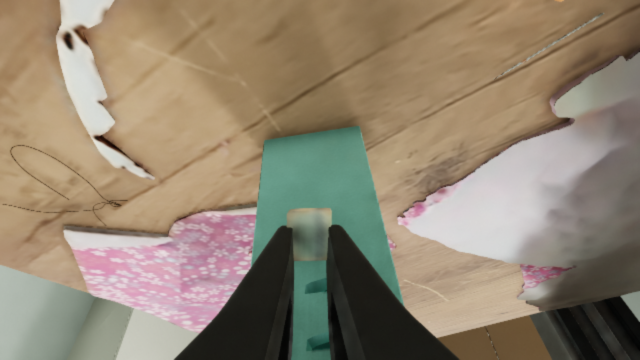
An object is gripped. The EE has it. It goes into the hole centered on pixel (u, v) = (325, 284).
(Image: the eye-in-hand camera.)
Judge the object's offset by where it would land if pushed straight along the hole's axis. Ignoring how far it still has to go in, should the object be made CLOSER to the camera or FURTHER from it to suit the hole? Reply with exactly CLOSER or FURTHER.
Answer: FURTHER
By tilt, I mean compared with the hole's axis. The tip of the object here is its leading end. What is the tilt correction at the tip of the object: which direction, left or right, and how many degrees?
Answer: Right, 12°
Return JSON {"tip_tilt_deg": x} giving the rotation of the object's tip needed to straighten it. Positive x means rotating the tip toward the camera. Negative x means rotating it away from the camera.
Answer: {"tip_tilt_deg": -10}
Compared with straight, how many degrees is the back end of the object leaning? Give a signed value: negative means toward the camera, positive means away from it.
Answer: +10°
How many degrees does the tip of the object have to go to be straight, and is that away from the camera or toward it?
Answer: 10°, away from the camera
